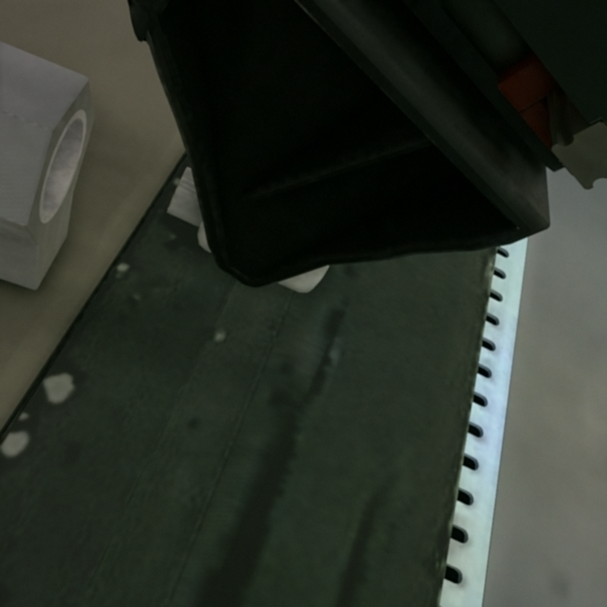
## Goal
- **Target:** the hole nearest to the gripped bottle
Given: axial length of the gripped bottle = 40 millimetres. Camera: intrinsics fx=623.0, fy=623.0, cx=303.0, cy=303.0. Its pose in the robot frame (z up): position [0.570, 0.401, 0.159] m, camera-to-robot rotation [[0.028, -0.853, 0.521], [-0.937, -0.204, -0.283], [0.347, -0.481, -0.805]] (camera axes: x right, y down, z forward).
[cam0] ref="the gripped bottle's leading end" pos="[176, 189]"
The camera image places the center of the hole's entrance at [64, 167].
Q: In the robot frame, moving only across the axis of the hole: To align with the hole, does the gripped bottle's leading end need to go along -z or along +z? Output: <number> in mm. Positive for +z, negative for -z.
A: -5
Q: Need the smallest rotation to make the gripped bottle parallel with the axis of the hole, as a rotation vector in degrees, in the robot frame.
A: [-6, 1, 1]
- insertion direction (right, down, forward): [-0.92, -0.33, -0.20]
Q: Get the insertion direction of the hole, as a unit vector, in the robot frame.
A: [0.15, 0.99, 0.00]
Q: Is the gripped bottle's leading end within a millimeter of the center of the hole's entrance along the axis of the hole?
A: no
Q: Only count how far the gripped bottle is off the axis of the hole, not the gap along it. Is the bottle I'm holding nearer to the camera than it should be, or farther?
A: It's nearer than it should be.
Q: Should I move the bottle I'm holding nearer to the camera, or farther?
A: I should move it farther.
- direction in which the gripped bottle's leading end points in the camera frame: [-0.88, -0.39, -0.28]
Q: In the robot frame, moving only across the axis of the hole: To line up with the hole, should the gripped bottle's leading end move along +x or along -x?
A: -x
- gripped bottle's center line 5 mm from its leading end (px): [196, 198]
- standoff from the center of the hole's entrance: 26 mm
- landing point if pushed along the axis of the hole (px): [67, 147]
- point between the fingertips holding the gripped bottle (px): [220, 219]
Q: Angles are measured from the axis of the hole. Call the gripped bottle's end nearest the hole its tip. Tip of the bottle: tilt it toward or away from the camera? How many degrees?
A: Away, 4°
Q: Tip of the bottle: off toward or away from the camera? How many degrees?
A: Toward, 4°
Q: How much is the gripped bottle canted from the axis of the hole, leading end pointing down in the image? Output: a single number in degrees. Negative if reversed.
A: -5
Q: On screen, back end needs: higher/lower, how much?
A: Higher, 5°
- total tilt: 6 degrees
